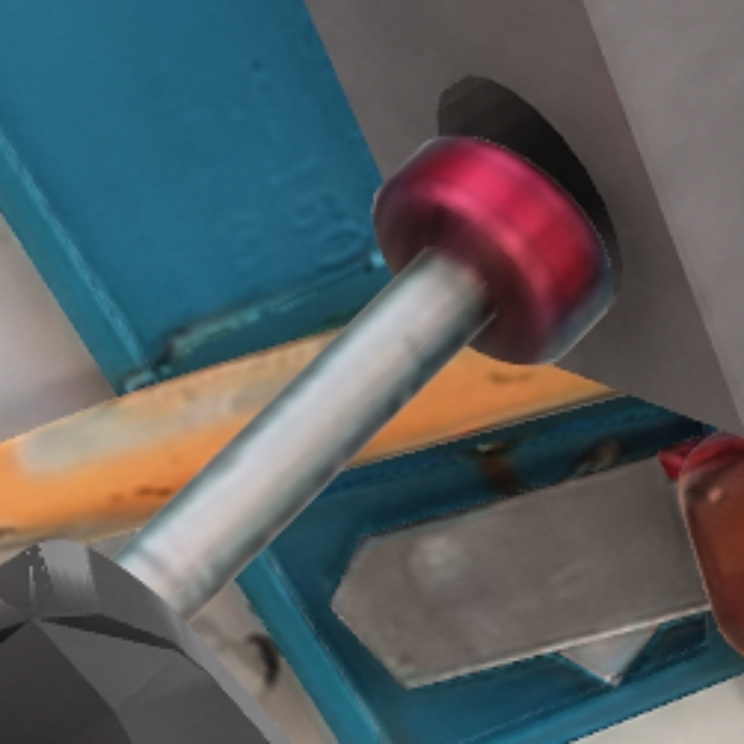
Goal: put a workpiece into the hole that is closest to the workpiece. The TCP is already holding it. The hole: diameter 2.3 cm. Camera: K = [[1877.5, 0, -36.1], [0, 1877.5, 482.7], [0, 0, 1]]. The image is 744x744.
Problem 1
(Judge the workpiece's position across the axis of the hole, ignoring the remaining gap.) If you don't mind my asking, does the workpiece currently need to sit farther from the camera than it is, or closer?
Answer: farther
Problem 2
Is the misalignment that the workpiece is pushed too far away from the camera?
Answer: No
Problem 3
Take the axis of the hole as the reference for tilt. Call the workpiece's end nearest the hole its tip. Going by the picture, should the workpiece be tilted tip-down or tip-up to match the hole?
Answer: tip-down
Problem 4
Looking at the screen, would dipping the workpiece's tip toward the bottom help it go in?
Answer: Yes
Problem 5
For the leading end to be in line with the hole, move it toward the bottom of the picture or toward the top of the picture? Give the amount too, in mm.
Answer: Up, 1.5 mm
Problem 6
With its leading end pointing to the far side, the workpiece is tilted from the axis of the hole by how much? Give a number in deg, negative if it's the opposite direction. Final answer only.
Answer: 5
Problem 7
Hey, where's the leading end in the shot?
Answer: (517,224)
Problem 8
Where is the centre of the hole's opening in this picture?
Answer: (525,197)
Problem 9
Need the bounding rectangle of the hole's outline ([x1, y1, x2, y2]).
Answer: [436, 74, 622, 315]
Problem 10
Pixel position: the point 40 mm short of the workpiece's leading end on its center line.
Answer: (178,562)
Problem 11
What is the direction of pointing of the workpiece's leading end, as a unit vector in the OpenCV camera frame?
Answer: [0.71, -0.68, 0.19]
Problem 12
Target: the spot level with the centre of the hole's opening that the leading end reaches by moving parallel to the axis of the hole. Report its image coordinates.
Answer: (553,200)
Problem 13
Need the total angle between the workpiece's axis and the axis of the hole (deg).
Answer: 12 degrees
